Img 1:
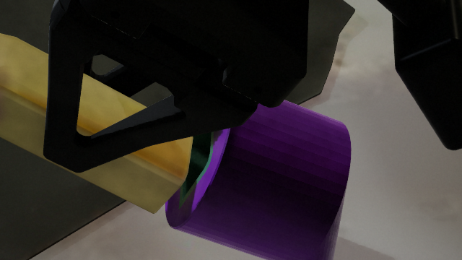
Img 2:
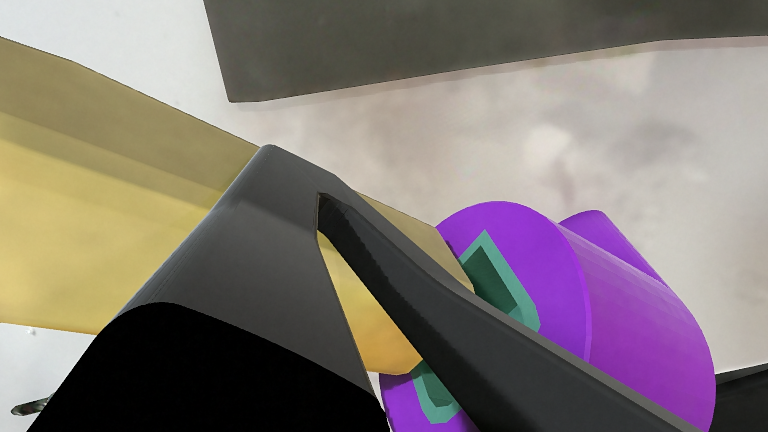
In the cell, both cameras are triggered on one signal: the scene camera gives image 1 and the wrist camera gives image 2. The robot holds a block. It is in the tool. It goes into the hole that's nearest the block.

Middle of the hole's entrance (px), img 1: [197, 152]
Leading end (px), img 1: [175, 170]
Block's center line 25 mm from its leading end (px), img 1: [115, 139]
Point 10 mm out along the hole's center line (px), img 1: [171, 142]
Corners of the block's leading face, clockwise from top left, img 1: [195, 127], [188, 180], [155, 215], [164, 162]
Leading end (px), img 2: [419, 304]
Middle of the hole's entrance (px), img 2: [458, 328]
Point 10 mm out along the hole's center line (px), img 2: [422, 316]
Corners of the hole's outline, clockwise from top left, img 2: [480, 245], [533, 329], [435, 417], [404, 327]
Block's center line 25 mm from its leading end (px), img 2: [329, 278]
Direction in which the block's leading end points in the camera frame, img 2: [0.72, 0.32, 0.61]
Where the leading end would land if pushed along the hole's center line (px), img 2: [434, 309]
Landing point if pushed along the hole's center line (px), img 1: [186, 174]

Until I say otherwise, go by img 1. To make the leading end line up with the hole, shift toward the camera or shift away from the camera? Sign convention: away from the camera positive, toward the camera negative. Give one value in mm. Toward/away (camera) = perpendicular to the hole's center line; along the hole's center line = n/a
-3.2

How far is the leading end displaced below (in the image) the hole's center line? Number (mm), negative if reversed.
8.9

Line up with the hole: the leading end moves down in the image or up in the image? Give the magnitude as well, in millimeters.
8.9 mm up

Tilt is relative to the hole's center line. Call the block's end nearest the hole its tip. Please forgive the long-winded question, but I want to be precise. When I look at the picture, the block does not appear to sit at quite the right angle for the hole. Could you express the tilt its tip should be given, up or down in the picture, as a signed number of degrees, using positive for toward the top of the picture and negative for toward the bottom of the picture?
+7.7°

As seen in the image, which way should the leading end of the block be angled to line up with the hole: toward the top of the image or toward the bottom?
top

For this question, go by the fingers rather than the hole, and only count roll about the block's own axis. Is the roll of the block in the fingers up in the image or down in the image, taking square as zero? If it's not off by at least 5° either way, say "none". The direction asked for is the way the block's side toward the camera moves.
none

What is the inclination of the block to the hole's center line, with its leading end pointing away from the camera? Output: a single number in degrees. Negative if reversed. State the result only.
2.6

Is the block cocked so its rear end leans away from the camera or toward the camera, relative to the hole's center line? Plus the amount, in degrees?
2.6° toward
